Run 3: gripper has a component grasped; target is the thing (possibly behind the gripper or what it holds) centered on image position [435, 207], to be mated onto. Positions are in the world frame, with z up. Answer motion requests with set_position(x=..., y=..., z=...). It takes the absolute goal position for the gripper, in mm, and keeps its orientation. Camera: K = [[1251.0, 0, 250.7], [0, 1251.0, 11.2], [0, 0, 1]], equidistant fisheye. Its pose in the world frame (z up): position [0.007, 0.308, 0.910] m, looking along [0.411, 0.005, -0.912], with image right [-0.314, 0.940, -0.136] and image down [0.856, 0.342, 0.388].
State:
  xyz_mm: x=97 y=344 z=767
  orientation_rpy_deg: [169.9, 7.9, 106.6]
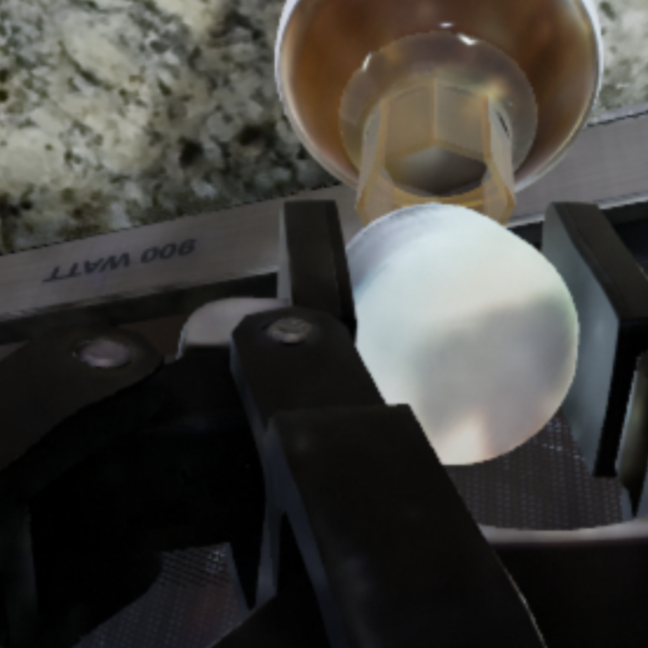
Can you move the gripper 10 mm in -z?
set_position(x=97, y=344, z=757)
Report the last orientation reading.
[169.9, 7.9, 106.6]
